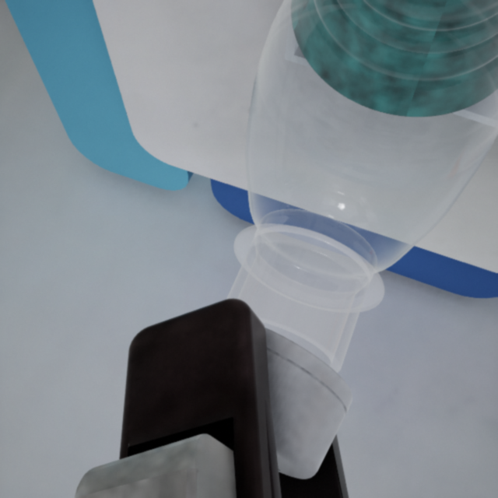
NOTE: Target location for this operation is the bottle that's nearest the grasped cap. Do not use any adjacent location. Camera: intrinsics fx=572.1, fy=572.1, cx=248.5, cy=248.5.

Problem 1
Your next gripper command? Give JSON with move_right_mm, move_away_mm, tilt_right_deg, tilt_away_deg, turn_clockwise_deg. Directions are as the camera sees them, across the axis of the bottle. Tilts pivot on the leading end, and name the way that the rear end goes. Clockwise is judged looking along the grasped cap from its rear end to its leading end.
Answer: {"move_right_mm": -0.3, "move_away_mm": -0.3, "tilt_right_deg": 6, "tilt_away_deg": 0, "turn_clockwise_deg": 0}
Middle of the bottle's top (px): [276, 347]
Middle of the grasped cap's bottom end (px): [273, 360]
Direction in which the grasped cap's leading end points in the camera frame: [0.46, -0.79, 0.40]
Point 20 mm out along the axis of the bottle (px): [237, 448]
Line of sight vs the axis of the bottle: 72.8°
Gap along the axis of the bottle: 2.6 mm
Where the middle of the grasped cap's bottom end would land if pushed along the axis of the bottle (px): [278, 348]
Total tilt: 5.7°
